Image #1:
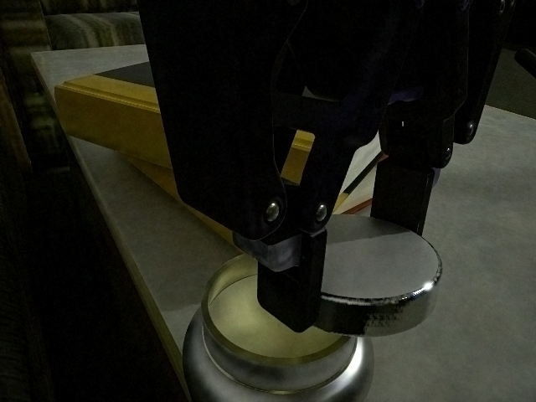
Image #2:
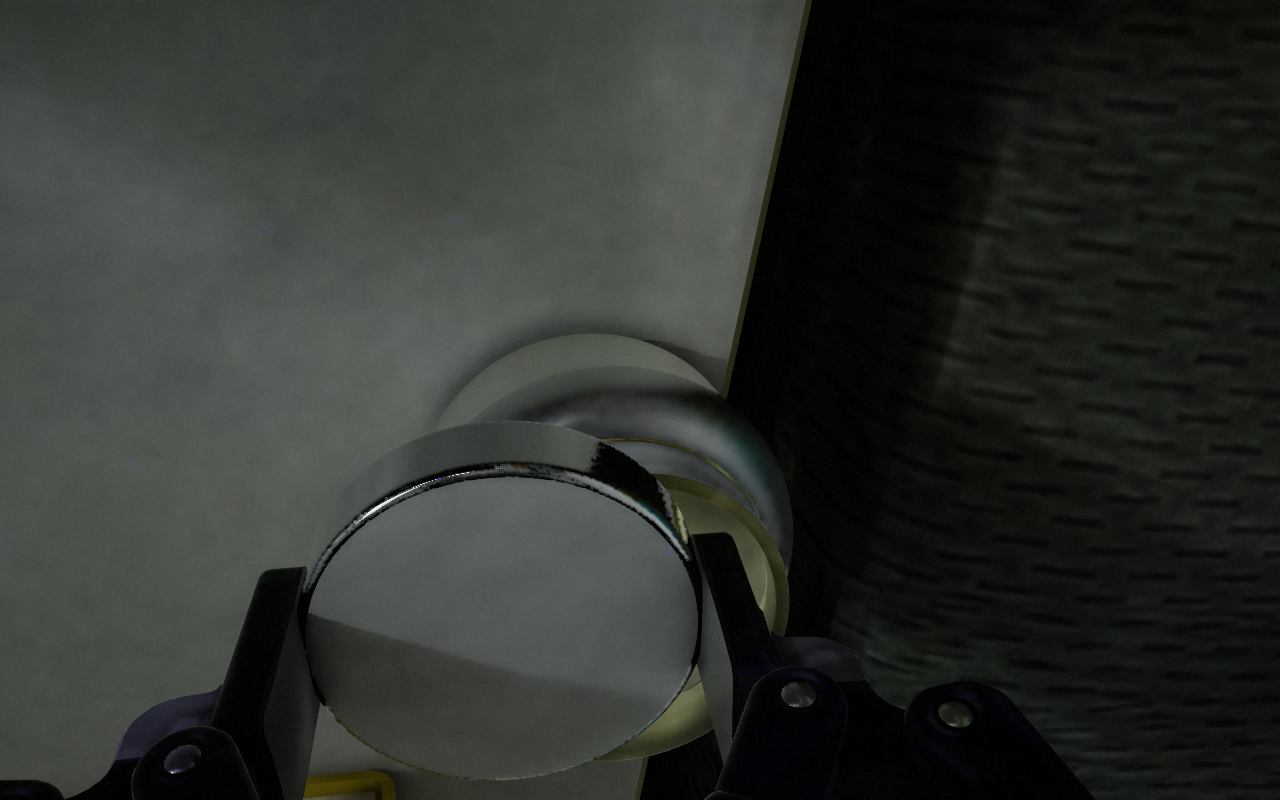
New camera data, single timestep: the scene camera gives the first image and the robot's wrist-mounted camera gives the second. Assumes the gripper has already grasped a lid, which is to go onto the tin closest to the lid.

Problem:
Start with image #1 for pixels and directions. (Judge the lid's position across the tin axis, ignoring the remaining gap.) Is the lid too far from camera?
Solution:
Yes
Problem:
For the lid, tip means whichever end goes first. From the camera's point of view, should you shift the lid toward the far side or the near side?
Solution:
The near side
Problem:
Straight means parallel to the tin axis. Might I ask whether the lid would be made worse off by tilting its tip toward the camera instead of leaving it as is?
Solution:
Yes
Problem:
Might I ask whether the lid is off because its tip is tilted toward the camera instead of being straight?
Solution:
Yes
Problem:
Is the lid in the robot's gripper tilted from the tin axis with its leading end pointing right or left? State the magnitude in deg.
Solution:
right, 3°
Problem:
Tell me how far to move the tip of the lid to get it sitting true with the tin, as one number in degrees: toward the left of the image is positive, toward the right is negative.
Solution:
3°
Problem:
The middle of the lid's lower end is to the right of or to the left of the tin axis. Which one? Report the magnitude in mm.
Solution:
right, 25.4 mm
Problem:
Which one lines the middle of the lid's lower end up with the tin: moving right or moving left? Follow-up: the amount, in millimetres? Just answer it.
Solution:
left, 25.4 mm
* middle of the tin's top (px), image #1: (280, 295)
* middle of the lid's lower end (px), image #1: (348, 279)
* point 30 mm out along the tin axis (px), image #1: (283, 231)
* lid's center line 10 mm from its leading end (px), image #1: (350, 257)
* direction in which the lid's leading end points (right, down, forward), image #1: [0.01, 0.92, 0.39]
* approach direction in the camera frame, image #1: [-0.02, 0.86, 0.51]
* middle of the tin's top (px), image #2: (629, 627)
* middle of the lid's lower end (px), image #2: (506, 585)
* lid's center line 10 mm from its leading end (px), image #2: (506, 624)
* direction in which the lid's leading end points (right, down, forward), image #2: [-0.12, -0.48, 0.87]
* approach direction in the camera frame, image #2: [-0.19, -0.37, 0.91]
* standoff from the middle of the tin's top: 5.6 mm
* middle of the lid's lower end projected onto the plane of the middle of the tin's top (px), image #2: (503, 567)
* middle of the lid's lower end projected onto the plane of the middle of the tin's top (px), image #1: (347, 290)
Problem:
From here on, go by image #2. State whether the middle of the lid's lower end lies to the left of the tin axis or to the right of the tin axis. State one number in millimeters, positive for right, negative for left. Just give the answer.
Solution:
-19.2
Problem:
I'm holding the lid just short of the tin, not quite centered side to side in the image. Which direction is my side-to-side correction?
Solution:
Rightward.
